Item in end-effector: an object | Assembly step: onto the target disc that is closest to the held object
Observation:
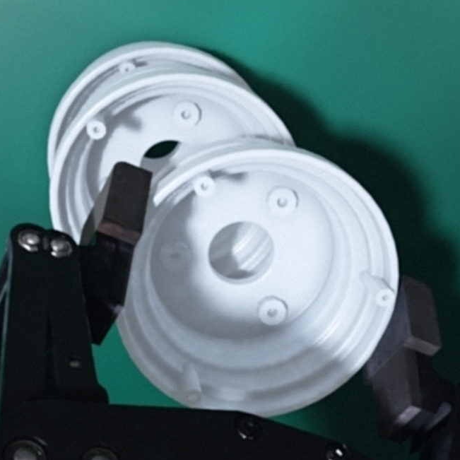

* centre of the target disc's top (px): (181, 202)
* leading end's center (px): (239, 248)
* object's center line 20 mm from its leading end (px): (254, 279)
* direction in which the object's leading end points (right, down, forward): [-0.20, -0.37, 0.91]
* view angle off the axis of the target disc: 21.8°
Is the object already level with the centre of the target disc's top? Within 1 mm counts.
no
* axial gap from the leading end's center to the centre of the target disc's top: 7.3 mm
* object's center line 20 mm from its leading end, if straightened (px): (256, 286)
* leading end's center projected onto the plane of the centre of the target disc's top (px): (233, 236)
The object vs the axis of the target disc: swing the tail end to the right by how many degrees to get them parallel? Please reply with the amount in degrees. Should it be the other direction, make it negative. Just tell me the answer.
0.0
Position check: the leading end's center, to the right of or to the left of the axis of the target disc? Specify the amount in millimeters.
8.2 mm right
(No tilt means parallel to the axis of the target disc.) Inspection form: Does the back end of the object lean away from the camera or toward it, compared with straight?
The back end leans 4.8° toward the camera.
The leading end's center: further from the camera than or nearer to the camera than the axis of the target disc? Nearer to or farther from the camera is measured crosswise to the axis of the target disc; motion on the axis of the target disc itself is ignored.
further
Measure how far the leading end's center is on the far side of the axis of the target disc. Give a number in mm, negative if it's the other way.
13.3
